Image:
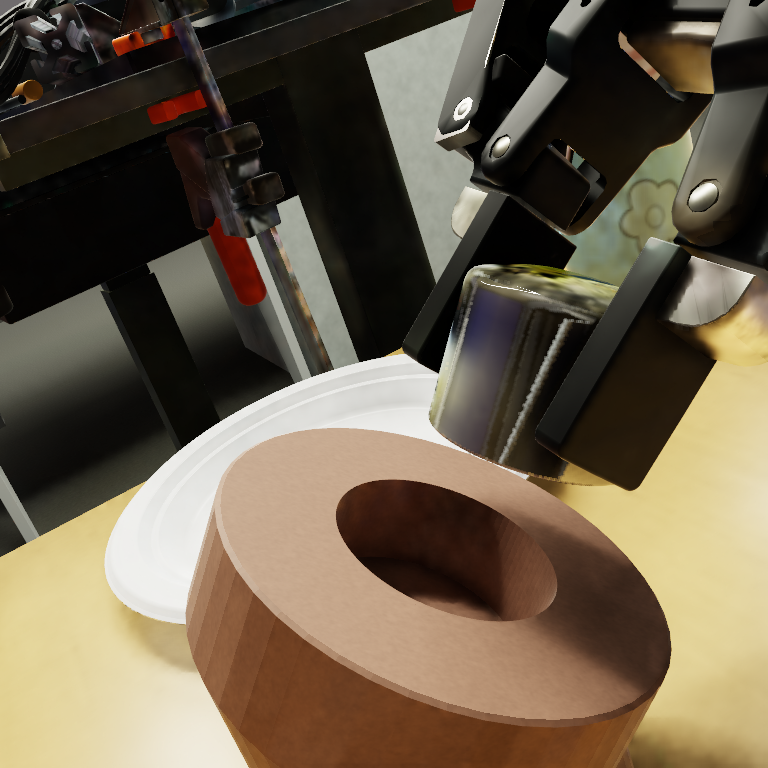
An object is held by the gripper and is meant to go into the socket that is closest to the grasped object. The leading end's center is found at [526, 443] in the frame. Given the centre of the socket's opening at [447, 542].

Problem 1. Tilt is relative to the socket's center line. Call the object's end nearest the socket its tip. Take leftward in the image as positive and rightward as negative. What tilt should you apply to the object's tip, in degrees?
6°
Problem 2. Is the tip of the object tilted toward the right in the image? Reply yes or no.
yes
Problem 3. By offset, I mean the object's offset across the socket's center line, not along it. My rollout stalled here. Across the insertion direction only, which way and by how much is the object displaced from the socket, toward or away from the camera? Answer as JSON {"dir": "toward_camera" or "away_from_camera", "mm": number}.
{"dir": "away_from_camera", "mm": 10.1}
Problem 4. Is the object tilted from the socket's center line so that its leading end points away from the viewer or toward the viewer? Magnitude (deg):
5 degrees toward
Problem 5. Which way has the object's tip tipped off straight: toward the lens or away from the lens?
Toward the lens, by 5°.
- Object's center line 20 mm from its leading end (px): [556, 342]
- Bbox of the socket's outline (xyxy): [336, 479, 556, 620]
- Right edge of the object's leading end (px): [629, 473]
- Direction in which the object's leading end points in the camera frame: [-0.23, 0.94, 0.25]
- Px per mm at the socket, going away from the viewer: 2.6
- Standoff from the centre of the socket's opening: 20.8 mm
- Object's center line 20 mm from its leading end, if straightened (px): [566, 348]
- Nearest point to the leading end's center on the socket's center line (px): [485, 448]
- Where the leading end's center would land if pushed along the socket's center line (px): [489, 533]
